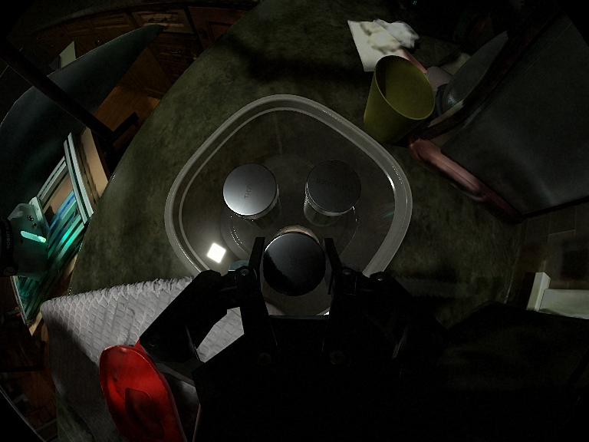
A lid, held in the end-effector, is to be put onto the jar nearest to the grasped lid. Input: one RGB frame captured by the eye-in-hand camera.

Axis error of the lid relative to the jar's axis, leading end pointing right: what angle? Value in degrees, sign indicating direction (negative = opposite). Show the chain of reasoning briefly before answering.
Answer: Leading end at (293, 262)
10 mm back along its center line: (293, 264)
If it were straight, that would be at (293, 262)
The difference has a component of 0.2 px left
At about 1.48 px/mm, that's 0.2 / 1.48 = 0.1 mm
Its tail end leans asin(0.1 / 10) = 1° that way, so its leading end points right
Final answer: +1
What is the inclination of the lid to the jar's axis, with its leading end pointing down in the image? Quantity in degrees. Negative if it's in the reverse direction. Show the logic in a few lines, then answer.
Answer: Leading end at (293, 262)
10 mm back along its center line: (293, 264)
If it were straight, that would be at (293, 262)
The difference has a component of 1.9 px down in the image
At about 1.47 px/mm, that's 1.9 / 1.47 = 1.3 mm
Its tail end leans asin(1.3 / 10) = 7° that way, so its leading end points up in the image
Final answer: -7
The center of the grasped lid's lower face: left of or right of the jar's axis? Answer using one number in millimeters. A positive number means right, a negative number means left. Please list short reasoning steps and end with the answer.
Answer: Leading end at (293, 262), jar at (295, 249)
Gap along the axis ≈ 4.4 mm
Pushed straight on, it lands at (293, 262)
Its miss has a component of 1.2 px left
Scale that way ≈ 1.35 px/mm
Offset = 1.2 / 1.35 = 0.9 mm
Final answer: -0.9
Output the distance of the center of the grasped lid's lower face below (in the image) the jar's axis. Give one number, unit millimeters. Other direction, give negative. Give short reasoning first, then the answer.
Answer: Leading end at (293, 262), jar at (295, 249)
Gap along the axis ≈ 4.4 mm
Pushed straight on, it lands at (293, 262)
Its miss has a component of 12.2 px down in the image
Scale that way ≈ 1.35 px/mm
Offset = 12.2 / 1.35 = 9.0 mm
Final answer: +9.0
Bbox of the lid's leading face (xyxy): [263, 231, 324, 291]
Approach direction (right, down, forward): [0.00, 0.17, 0.99]
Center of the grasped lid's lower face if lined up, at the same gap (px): (295, 249)
